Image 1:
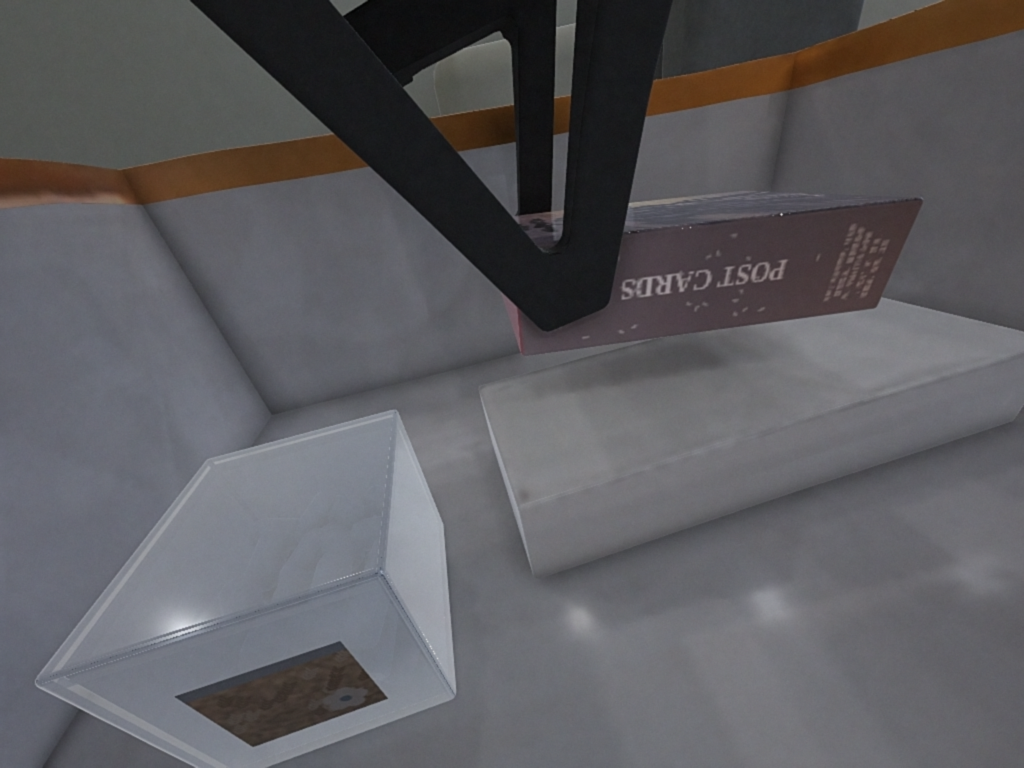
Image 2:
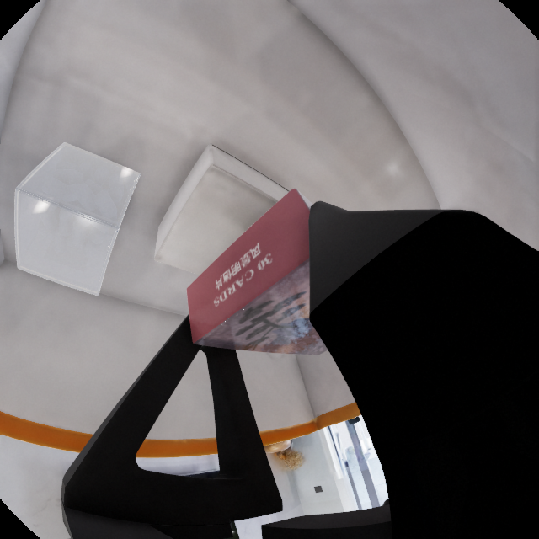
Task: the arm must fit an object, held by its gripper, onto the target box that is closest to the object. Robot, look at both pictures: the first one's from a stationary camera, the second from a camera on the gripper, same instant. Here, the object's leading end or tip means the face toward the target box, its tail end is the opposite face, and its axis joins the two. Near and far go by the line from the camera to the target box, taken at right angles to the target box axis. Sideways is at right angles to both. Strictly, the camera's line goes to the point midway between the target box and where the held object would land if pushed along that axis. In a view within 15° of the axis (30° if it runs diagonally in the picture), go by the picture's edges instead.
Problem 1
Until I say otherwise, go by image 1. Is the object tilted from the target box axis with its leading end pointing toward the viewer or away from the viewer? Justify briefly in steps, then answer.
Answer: If it were straight, the object would be seen about 70° from end-on
It's seen about 72° from end-on
Its tail end leans 72 - 70 = 2° away from the viewer, so its leading end points toward the viewer
Final answer: Toward

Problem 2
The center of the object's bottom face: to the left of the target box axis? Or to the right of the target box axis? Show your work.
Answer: Leading end at [650, 299], target box at [731, 364]
Gap along the axis ≈ 21.7 mm
Pushed straight on, it lands at [648, 365]
Its miss has a component of 81.7 px to the left
Scale that way ≈ 3.63 px/mm
Offset = 81.7 / 3.63 = 22.5 mm
Final answer: Left

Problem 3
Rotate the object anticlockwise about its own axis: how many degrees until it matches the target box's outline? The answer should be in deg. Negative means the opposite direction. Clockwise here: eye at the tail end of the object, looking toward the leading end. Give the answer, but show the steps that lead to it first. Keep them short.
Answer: Across its leading end, its midline runs from [508, 318] to [787, 281]
Matched to the target box, that would run from [511, 324] to [774, 277]
So it's rolled about 7° clockwise
Final answer: +7
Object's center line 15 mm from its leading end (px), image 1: [656, 244]
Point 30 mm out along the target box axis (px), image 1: [747, 261]
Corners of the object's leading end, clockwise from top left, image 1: [500, 291], [729, 262], [879, 310], [521, 359]
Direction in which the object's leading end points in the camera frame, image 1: [0.09, 0.86, 0.51]
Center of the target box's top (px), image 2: [299, 270]
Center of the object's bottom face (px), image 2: [301, 278]
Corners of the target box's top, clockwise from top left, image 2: [212, 162], [388, 275], [334, 316], [151, 261]
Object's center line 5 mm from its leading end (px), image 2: [305, 288]
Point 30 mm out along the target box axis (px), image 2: [317, 315]
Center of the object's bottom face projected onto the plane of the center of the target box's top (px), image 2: [288, 245]
